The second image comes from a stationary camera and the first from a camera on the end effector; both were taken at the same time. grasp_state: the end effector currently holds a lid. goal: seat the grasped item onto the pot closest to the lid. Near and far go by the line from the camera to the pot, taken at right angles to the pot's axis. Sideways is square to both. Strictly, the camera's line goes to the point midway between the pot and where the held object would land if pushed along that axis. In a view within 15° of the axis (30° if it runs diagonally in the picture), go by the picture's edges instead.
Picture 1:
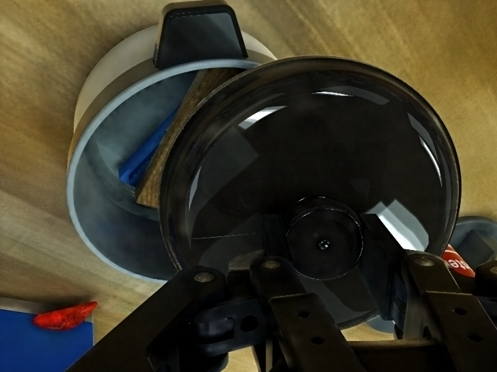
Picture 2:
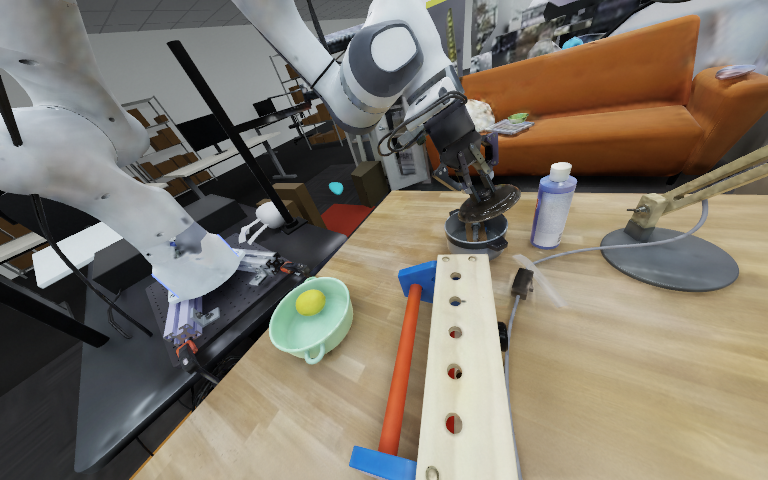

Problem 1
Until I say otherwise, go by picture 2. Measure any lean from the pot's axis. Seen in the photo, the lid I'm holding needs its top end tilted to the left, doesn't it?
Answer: No

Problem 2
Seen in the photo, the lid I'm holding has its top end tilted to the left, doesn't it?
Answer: Yes

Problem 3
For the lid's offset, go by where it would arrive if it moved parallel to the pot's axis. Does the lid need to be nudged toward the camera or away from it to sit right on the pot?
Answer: Toward it

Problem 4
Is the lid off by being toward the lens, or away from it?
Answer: Away from the lens, 25.7 mm.

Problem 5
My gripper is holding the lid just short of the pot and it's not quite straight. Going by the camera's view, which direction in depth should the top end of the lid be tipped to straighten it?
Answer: Toward the camera

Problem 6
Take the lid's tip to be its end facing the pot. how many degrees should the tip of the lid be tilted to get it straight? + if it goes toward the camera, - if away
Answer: -5°
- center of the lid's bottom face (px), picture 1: [308, 207]
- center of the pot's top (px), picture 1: [213, 192]
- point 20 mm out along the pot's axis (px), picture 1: [223, 220]
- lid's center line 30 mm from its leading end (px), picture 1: [321, 242]
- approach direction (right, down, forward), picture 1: [-0.28, -0.59, 0.75]
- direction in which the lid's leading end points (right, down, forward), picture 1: [-0.03, -0.37, 0.93]
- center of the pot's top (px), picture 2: [474, 223]
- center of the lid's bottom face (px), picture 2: [487, 204]
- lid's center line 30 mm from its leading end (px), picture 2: [481, 192]
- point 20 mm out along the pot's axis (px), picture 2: [474, 215]
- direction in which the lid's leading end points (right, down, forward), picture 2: [0.55, 0.76, 0.35]
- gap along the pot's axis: 28.0 mm
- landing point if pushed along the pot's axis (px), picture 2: [487, 216]
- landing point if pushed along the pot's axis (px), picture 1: [285, 170]
